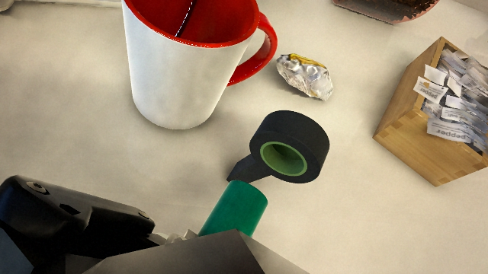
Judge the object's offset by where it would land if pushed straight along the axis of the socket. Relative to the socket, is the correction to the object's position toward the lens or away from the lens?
Toward the lens
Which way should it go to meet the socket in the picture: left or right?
Right
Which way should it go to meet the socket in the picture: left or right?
Right
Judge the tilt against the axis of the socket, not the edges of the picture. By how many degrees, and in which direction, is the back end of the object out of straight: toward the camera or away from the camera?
3°, away from the camera
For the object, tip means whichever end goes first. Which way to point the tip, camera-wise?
Away from the camera.
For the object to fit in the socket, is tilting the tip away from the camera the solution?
Yes
